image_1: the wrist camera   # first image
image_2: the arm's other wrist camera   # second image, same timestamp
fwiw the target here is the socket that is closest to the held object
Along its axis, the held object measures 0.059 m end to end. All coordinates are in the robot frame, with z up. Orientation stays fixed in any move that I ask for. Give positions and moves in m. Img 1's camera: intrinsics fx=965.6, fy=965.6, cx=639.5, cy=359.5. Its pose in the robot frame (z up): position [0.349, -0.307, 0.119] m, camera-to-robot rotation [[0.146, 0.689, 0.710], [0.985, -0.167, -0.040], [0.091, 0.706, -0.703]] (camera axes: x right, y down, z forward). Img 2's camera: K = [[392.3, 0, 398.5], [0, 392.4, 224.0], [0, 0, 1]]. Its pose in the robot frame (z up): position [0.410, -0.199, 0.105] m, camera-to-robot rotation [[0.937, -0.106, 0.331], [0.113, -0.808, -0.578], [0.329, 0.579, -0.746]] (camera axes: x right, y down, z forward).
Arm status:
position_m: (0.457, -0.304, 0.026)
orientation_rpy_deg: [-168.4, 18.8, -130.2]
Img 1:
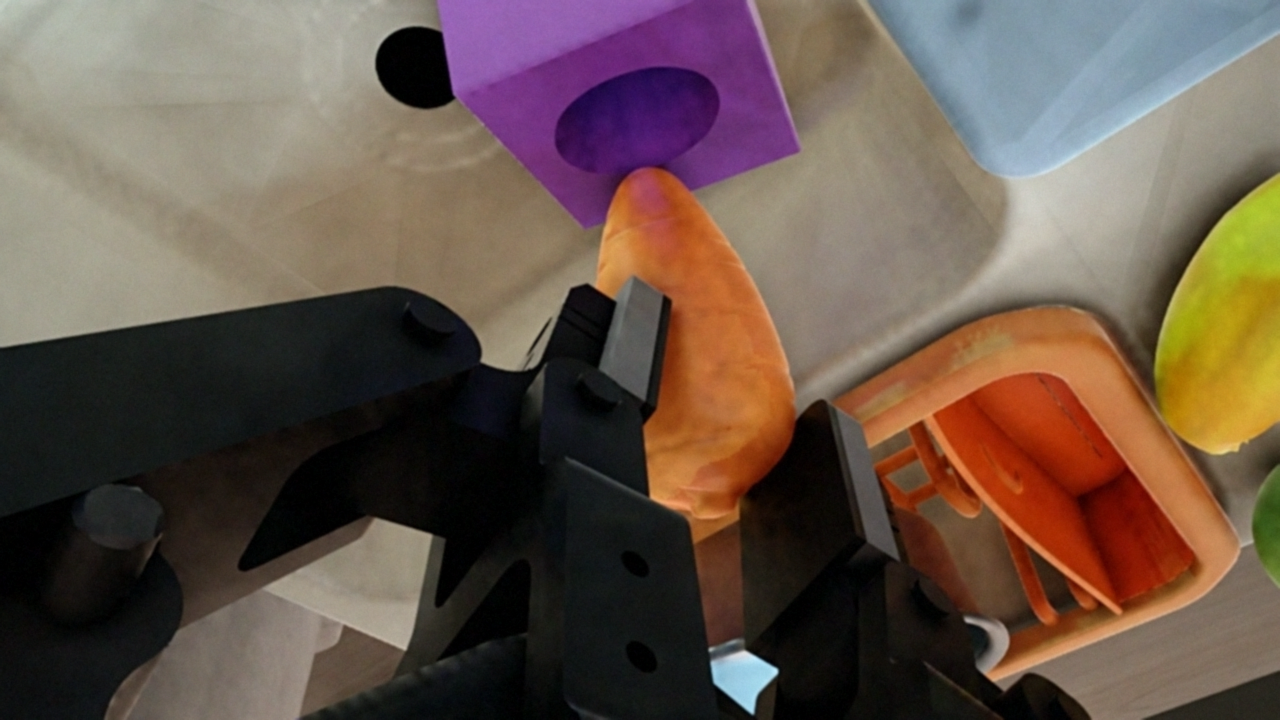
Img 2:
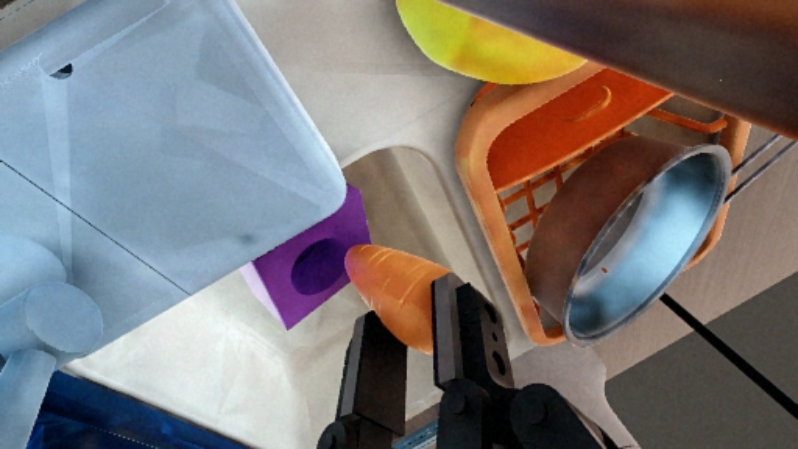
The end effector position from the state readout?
(0.457, -0.304, 0.026)
